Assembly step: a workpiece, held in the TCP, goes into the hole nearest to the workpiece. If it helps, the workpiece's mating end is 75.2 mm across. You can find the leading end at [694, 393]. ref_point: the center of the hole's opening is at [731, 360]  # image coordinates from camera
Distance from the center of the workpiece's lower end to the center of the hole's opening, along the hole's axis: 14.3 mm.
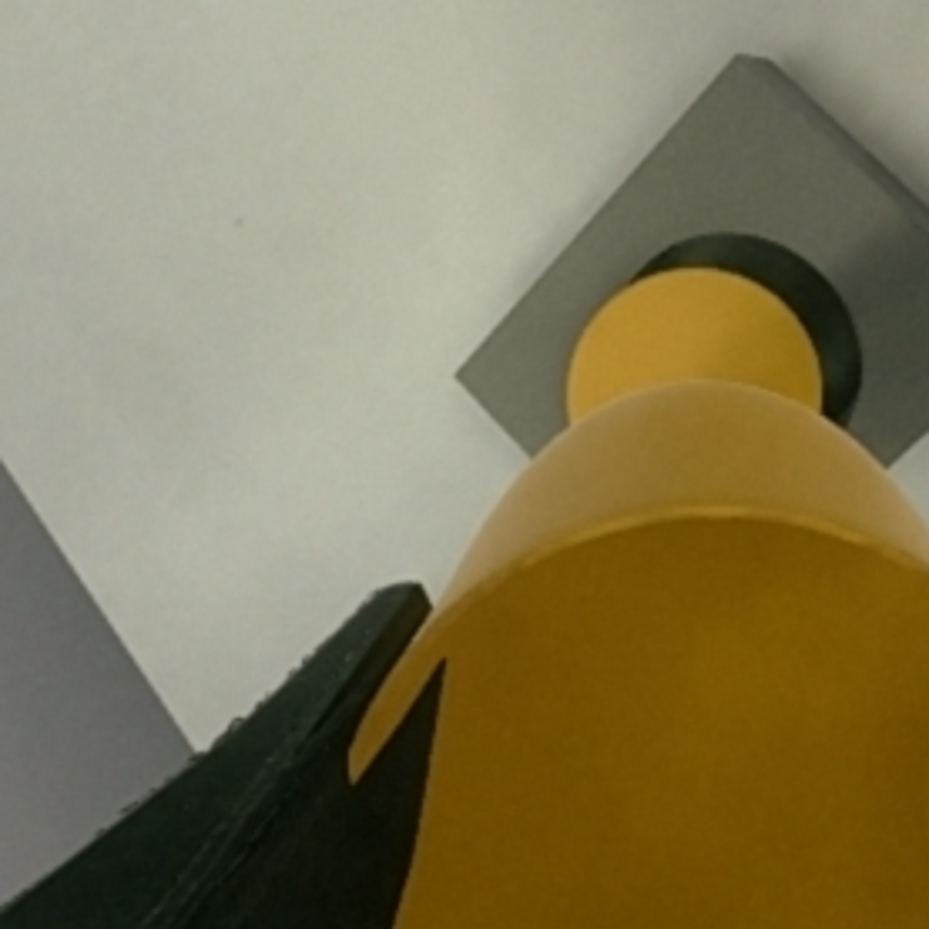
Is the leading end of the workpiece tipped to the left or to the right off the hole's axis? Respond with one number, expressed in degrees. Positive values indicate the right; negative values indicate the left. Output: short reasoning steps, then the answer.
Leading end at [694, 393]
50 mm back along its center line: [697, 459]
If it were straight, that would be at [638, 463]
The difference has a component of 57.0 px to the right
At about 4.01 px/mm, that's 57.0 / 4.01 = 14.2 mm
Its tail end leans asin(14.2 / 50) = 16° that way, so its leading end points to the left
So: -16

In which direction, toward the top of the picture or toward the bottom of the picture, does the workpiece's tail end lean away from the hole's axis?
up

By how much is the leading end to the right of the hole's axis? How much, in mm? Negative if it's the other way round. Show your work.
Leading end at [694, 393], hole at [731, 360]
Gap along the axis ≈ 14.3 mm
Pushed straight in, it lands at [707, 378]
Its miss has a component of 23.8 px to the left
Scale that way ≈ 3.14 px/mm
Offset = 23.8 / 3.14 = 7.6 mm
So: -7.6

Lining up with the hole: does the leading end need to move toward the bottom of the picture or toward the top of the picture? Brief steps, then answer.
Leading end at [694, 393], hole at [731, 360]
Gap along the axis ≈ 14.3 mm
Pushed straight in, it lands at [707, 378]
Its miss has a component of 19.5 px toward the bottom of the picture
Scale that way ≈ 3.14 px/mm
Offset = 19.5 / 3.14 = 6.2 mm
So: up
